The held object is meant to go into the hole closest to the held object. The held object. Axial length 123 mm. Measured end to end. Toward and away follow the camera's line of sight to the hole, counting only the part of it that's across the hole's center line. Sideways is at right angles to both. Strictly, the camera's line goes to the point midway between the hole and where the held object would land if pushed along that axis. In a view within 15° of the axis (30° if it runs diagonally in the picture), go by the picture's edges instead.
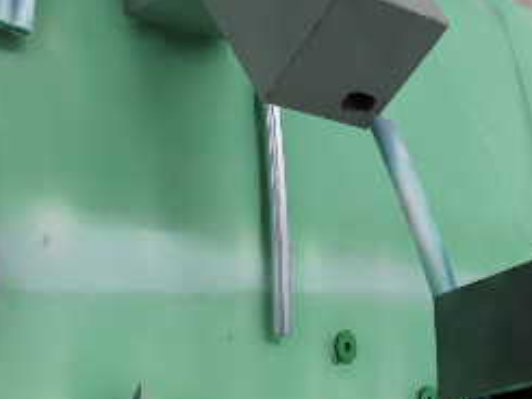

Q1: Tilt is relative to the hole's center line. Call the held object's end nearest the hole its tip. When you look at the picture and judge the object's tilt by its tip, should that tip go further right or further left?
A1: The tip should go further left.
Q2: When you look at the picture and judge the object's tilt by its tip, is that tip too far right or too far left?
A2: The tip is too far right.
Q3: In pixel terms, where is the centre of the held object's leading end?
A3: (381, 122)
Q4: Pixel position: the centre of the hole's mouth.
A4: (358, 103)
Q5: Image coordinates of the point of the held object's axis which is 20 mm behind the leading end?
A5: (407, 188)
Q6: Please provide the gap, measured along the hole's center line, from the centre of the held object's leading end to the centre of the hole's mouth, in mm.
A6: 6.2
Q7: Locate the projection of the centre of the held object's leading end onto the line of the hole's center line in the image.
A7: (369, 122)
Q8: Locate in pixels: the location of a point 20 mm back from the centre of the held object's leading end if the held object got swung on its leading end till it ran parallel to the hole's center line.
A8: (417, 187)
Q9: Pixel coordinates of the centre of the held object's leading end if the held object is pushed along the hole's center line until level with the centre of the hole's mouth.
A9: (370, 103)
